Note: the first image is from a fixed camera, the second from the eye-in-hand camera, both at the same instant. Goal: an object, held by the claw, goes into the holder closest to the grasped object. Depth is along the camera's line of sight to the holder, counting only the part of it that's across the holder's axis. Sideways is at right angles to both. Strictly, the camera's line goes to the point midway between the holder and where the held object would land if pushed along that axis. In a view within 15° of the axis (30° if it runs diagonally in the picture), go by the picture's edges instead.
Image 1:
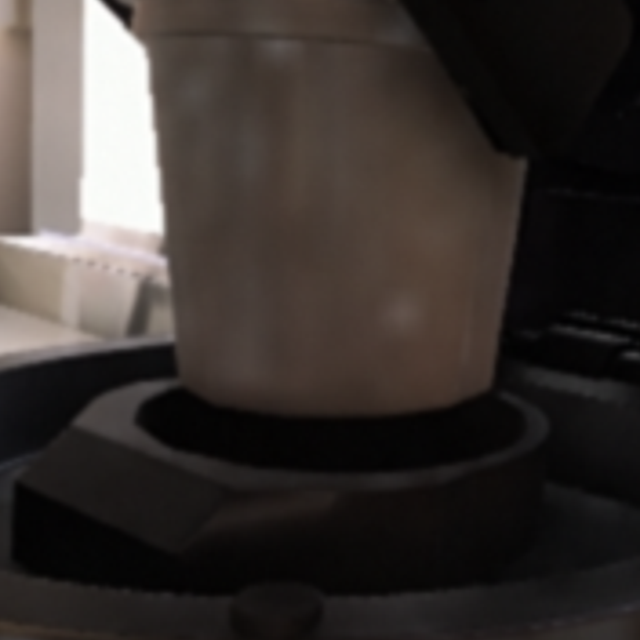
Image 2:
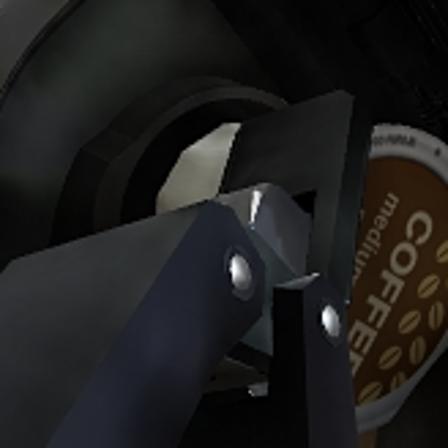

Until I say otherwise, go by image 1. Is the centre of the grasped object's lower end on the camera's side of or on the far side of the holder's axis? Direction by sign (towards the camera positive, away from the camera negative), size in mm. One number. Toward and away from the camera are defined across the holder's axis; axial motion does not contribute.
-0.6
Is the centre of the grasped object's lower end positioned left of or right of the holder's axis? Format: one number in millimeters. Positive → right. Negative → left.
0.0
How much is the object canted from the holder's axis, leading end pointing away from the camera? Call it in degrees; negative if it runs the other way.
-1
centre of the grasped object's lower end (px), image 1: (342, 382)
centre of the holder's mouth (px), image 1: (340, 416)
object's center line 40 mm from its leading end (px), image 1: (352, 50)
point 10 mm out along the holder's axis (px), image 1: (344, 335)
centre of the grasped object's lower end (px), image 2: (235, 214)
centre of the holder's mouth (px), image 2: (225, 211)
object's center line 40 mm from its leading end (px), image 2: (355, 275)
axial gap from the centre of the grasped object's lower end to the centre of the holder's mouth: 4.1 mm
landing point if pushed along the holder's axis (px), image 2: (225, 208)
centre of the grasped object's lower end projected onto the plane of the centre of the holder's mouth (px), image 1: (341, 415)
